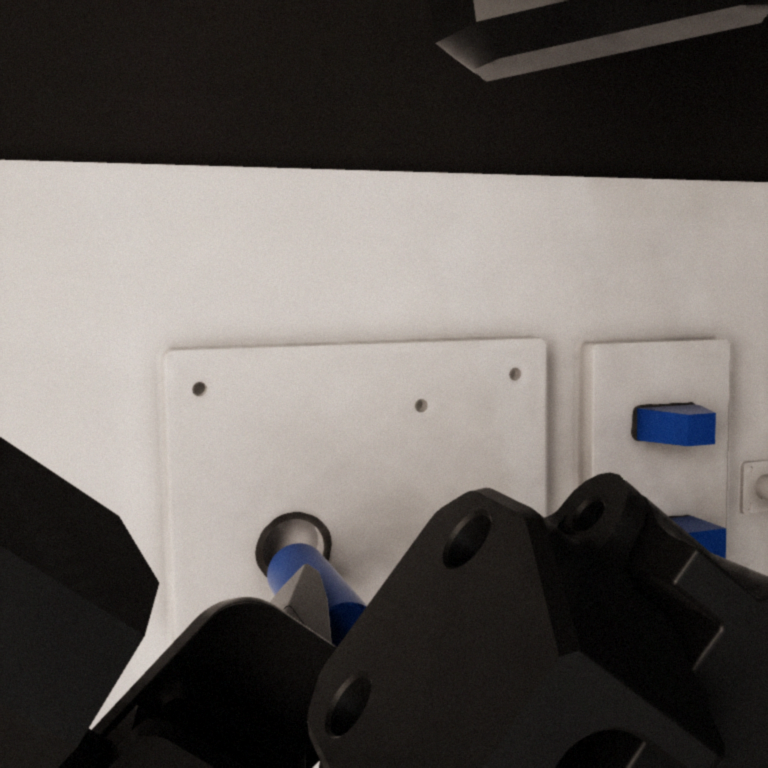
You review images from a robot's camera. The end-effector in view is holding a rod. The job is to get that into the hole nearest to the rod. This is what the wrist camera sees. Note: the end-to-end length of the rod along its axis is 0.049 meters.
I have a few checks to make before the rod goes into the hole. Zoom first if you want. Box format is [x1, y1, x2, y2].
[210, 480, 400, 670]
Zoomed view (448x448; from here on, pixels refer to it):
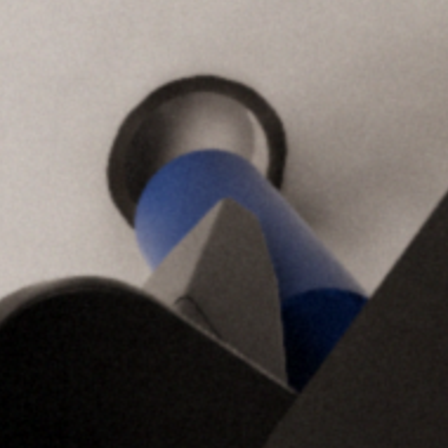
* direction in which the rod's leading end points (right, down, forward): [-0.31, -0.09, 0.95]
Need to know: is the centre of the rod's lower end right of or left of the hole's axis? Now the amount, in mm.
left, 0.7 mm
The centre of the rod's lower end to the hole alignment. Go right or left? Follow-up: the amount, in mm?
right, 0.7 mm
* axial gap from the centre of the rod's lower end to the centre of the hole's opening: 6.7 mm
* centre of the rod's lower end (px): (204, 217)
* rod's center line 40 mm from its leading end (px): (295, 341)
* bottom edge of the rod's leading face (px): (205, 287)
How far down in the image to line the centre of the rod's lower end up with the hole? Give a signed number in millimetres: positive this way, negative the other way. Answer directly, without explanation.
-4.2
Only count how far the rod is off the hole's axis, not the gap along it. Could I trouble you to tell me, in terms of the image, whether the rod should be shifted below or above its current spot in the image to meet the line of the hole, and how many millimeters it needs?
Above, 4.2 mm
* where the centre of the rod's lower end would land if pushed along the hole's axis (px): (192, 200)
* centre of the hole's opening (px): (197, 164)
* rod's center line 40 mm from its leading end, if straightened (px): (296, 342)
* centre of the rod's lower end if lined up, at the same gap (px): (210, 181)
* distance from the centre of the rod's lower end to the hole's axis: 4.3 mm
